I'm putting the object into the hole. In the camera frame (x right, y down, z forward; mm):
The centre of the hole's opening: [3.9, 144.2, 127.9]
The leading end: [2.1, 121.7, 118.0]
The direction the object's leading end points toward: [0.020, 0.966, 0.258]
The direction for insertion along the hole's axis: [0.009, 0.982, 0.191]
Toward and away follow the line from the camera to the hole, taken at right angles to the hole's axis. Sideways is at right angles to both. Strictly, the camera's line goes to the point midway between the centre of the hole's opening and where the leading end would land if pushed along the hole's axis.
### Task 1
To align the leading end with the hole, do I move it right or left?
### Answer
right

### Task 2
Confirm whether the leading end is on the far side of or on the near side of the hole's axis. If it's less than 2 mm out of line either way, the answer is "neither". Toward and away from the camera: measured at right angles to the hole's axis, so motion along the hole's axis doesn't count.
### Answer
near side

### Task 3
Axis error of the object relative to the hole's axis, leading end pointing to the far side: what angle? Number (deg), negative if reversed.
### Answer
+4.0

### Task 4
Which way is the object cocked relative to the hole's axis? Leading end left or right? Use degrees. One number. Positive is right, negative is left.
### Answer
+0.6
